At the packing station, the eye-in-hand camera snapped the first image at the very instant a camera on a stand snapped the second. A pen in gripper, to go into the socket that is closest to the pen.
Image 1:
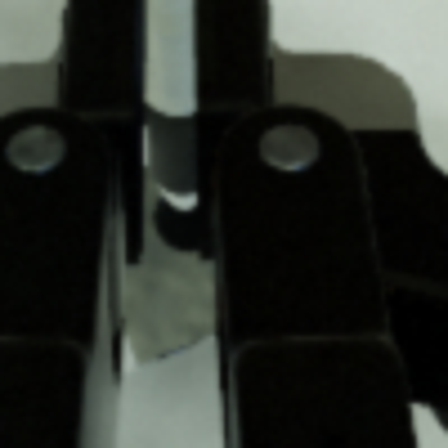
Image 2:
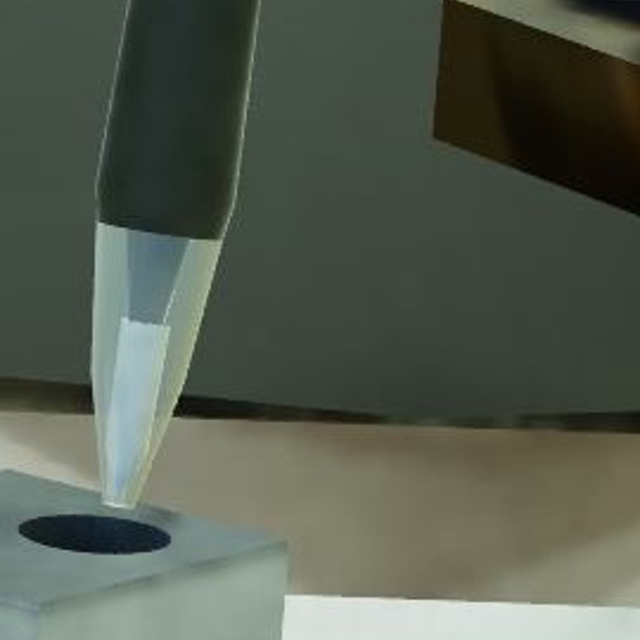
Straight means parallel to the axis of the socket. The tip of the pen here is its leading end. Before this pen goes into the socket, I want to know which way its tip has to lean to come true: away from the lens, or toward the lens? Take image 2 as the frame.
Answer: Away from the lens
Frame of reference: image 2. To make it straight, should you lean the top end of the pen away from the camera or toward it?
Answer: toward
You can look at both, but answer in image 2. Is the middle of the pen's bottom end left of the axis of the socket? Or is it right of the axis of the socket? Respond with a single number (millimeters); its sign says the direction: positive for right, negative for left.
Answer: 1.6
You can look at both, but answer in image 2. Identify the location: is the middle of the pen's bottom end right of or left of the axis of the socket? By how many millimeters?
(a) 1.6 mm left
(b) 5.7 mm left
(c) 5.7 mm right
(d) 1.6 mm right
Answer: d
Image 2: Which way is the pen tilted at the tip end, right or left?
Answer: Left
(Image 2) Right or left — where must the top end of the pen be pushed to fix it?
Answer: It must be pushed to the left.
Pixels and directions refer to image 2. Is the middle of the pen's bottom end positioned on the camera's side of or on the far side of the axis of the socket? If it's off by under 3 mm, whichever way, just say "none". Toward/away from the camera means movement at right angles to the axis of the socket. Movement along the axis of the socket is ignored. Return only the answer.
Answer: none
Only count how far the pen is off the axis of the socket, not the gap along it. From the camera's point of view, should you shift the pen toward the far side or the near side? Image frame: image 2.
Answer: The near side
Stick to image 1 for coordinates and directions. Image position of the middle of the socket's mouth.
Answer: (188, 217)
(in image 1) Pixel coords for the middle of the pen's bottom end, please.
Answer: (185, 202)
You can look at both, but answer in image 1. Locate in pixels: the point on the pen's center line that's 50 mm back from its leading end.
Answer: (179, 108)
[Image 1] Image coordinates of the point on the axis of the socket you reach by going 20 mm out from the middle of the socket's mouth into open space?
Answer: (199, 203)
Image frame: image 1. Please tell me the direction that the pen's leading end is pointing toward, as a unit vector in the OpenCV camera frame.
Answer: [0.04, 0.36, 0.93]
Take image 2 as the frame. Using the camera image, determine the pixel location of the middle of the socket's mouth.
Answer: (94, 534)
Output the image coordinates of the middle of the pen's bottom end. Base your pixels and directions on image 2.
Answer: (118, 505)
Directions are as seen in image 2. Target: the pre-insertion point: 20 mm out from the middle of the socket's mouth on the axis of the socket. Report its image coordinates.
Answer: (113, 280)
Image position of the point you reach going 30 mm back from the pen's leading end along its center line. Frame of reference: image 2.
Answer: (176, 120)
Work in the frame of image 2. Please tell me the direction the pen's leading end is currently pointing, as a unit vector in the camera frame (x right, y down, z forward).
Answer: [-0.15, 0.99, 0.05]
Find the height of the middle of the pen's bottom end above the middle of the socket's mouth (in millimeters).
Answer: 2.0 mm
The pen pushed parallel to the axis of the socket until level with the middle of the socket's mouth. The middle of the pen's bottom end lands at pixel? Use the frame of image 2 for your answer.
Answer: (116, 530)
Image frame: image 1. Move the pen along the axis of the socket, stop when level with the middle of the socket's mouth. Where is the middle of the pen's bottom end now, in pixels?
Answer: (184, 204)
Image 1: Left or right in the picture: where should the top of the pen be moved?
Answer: Right
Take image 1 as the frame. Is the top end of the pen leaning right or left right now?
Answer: Left
